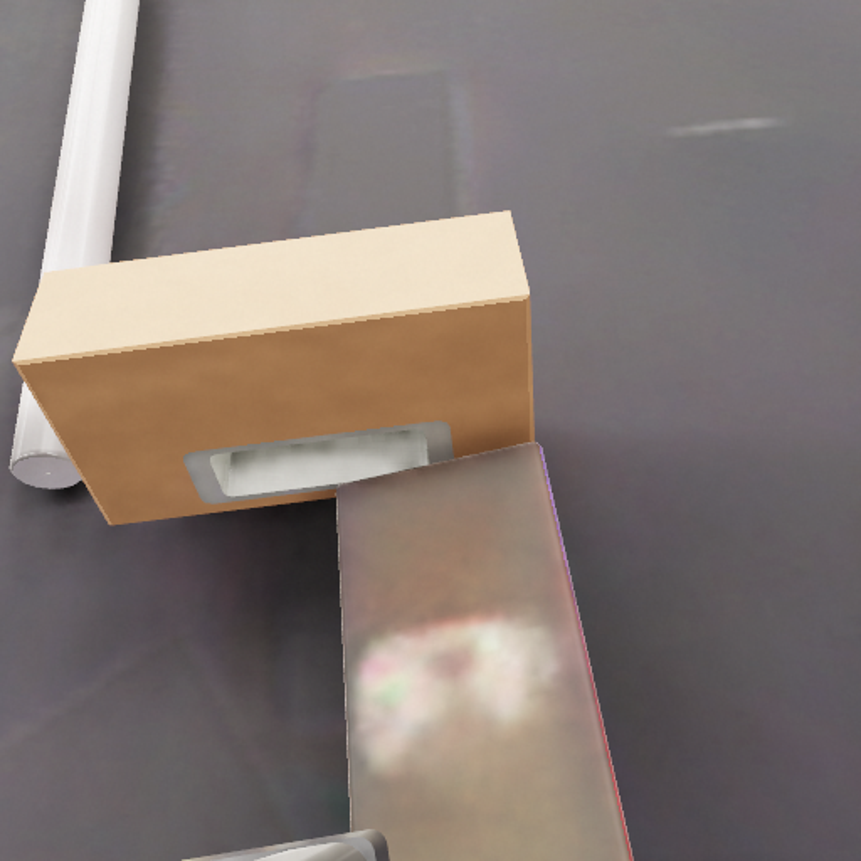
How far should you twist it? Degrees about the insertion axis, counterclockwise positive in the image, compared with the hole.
-7

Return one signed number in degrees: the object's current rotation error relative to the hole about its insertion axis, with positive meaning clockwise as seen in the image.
-7

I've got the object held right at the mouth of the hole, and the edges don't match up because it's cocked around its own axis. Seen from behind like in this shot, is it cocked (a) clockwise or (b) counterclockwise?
b

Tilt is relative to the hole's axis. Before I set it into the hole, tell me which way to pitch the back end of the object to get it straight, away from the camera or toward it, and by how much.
Toward the camera by 5°

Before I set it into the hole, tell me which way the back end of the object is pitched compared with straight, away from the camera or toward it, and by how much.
Away from the camera by 5°

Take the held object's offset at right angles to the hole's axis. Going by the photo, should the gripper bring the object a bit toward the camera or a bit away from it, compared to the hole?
A bit toward the camera, 4.8 mm.

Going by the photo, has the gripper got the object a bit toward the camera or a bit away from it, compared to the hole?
A bit away from the camera, 4.8 mm.

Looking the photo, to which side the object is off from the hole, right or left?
Right
